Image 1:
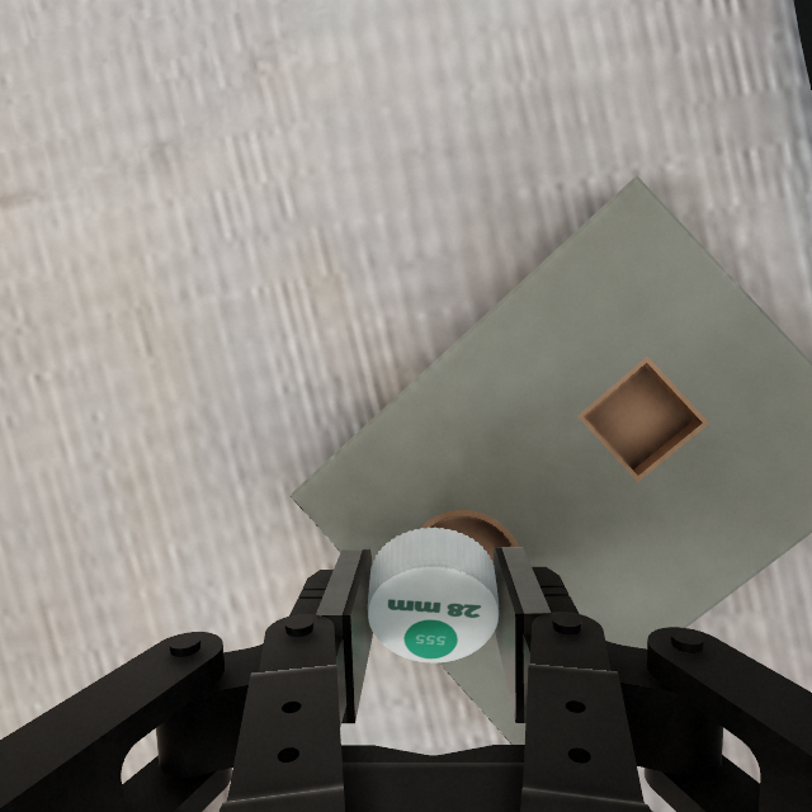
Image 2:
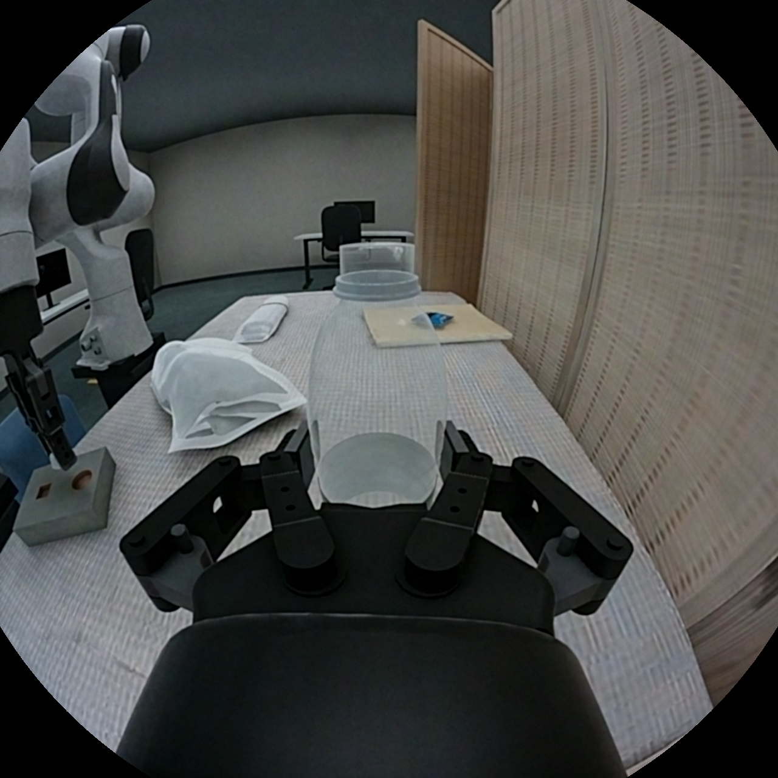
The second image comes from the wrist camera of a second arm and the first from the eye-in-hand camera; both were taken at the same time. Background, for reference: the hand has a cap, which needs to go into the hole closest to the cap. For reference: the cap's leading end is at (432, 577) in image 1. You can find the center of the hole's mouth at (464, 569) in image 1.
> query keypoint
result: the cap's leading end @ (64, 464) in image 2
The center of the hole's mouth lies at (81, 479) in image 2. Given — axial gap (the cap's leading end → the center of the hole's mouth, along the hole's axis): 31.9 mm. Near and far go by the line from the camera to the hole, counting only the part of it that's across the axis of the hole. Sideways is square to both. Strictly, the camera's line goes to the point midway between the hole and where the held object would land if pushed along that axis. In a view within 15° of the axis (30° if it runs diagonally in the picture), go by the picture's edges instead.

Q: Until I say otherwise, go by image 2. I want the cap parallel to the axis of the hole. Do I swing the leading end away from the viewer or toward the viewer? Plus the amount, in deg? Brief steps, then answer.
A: If it were straight, the cap would be seen about 65° from end-on
It's seen about 76° from end-on
Its back end leans 76 - 65 = 11° away from the viewer, so its leading end points toward the viewer
Answer: 11° away
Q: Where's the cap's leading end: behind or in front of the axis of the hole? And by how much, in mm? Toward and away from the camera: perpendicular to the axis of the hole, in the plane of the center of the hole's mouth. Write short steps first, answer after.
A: Image 2: leading end at (64, 464), hole at (81, 479)
Image 1: leading end at (432, 577), hole at (464, 569)
Let g be the gap along the axis, d the offset away from image 2's camera, and s the offset downward in image 2
s ≈ 7.6 mm
In image 2 it looks 24.2 mm out along the axis: 0.87 g + 0.49 d - 0.01 s = 24.2
In image 1 it looks -7.2 mm across the axis (right is positive): 1.0 d + 0.02 s = -7.2
Solving: g = 32.0 mm, d = -7.4 mm
Answer: 7.4 mm in front
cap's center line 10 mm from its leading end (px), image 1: (433, 607)
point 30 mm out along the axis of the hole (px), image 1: (457, 610)
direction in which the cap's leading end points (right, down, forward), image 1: [0.03, -0.44, 0.90]
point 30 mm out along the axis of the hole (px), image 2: (68, 458)
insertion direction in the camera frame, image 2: [-0.01, 0.86, 0.52]
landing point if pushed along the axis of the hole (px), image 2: (79, 486)
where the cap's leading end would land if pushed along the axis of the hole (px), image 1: (444, 539)
